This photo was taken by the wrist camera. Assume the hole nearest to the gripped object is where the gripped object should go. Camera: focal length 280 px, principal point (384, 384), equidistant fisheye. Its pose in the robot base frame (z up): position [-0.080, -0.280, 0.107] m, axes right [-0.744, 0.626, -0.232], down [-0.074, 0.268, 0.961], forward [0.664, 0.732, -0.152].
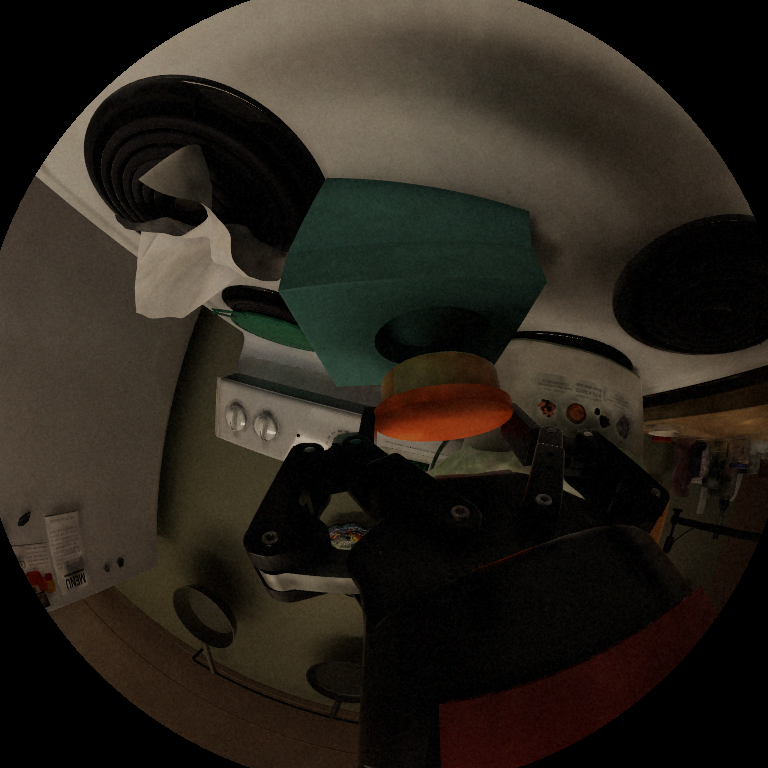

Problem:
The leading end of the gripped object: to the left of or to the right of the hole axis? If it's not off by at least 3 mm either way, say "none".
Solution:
none
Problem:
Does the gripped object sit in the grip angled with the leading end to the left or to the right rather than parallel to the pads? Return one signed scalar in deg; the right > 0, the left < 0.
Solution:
-0.3
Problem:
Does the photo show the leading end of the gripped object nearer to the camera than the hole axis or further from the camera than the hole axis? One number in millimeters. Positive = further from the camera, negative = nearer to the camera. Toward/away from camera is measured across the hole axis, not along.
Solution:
+10
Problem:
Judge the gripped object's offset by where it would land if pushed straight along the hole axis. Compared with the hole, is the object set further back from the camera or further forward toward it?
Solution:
Further back
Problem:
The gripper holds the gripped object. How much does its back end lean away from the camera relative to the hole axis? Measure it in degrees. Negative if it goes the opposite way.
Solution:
-4.5
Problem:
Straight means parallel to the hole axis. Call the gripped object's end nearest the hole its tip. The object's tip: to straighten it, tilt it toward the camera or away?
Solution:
Toward, by 4.5°.
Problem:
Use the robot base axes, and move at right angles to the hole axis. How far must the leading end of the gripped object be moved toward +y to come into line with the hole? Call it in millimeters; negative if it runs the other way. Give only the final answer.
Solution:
-9
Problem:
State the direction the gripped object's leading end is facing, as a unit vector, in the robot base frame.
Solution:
[0.36, 0.06, -0.93]
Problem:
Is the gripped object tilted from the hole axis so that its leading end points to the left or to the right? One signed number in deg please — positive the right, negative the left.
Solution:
-0.6
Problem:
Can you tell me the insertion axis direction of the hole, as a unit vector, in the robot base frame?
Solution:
[0.32, 0.00, -0.95]
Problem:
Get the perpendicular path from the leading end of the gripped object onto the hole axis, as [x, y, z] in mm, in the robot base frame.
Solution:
[-4.0, -9.1, -1.3]
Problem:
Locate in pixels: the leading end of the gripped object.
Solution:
(439, 380)
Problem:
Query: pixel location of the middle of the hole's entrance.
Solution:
(435, 342)
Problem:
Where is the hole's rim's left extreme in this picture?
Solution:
(376, 349)
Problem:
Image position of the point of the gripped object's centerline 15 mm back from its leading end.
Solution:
(442, 404)
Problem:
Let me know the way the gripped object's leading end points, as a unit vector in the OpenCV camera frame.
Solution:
[-0.01, -0.90, 0.43]
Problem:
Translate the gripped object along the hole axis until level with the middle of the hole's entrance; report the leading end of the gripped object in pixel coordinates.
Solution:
(436, 349)
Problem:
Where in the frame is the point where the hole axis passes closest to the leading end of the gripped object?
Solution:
(438, 374)
